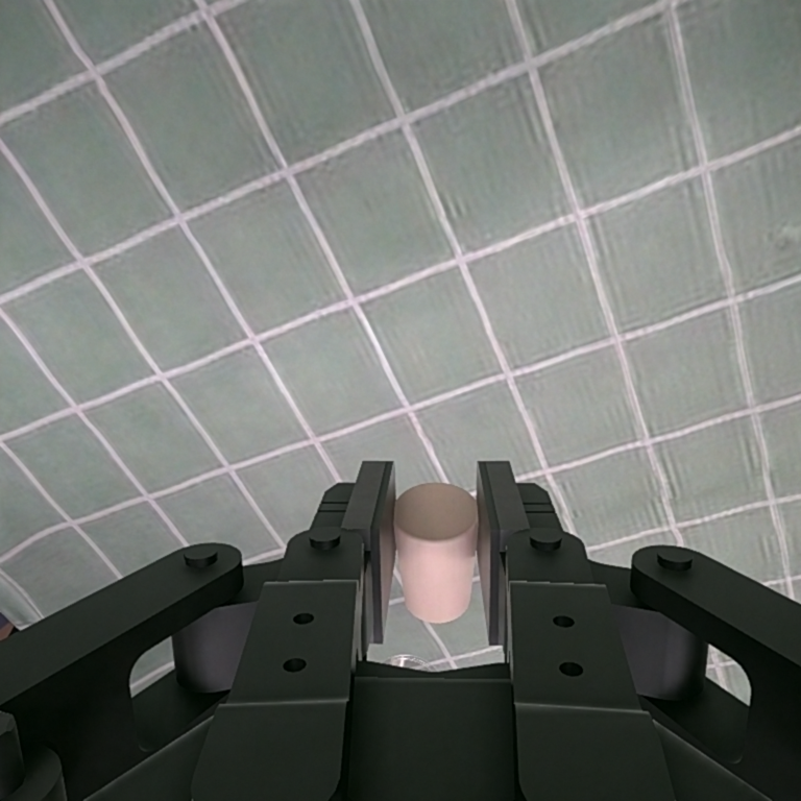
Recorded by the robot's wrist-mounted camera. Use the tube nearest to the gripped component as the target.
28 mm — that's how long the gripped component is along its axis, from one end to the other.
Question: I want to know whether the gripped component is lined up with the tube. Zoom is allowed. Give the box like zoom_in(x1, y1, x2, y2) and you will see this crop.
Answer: zoom_in(300, 480, 590, 770)
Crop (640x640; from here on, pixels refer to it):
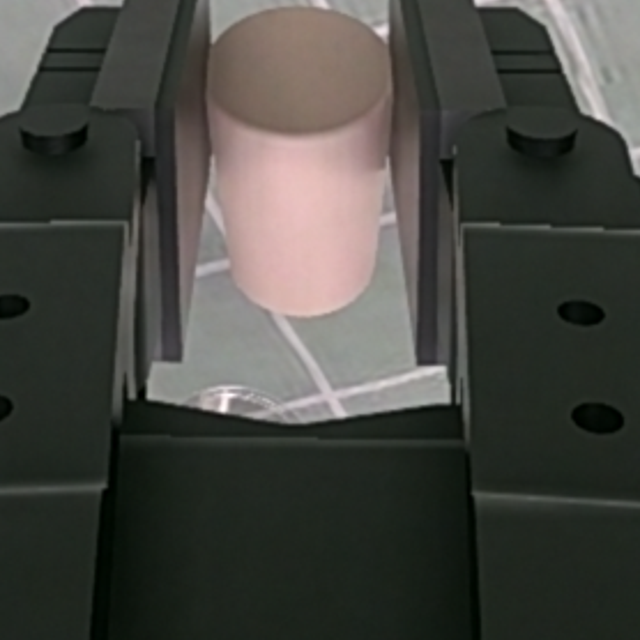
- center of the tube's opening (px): [239, 457]
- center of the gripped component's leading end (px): [301, 260]
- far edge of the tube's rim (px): [255, 396]
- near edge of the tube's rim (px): [221, 522]
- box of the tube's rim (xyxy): [165, 393, 312, 526]
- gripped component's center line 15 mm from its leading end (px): [300, 160]
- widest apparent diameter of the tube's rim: 150 px
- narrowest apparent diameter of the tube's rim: 128 px
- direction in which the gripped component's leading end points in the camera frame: [0.04, 0.82, 0.57]
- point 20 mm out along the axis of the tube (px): [268, 348]
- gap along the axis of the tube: 31 mm
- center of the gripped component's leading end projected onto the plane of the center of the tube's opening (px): [253, 436]
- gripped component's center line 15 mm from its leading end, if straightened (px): [329, 162]
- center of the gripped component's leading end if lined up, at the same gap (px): [286, 280]
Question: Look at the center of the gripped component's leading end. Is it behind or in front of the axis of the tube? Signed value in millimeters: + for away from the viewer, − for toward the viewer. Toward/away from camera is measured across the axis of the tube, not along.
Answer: 3
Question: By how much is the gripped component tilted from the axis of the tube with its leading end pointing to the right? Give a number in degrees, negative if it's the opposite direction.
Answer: 10.8
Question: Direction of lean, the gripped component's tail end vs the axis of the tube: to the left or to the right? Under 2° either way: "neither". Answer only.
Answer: left
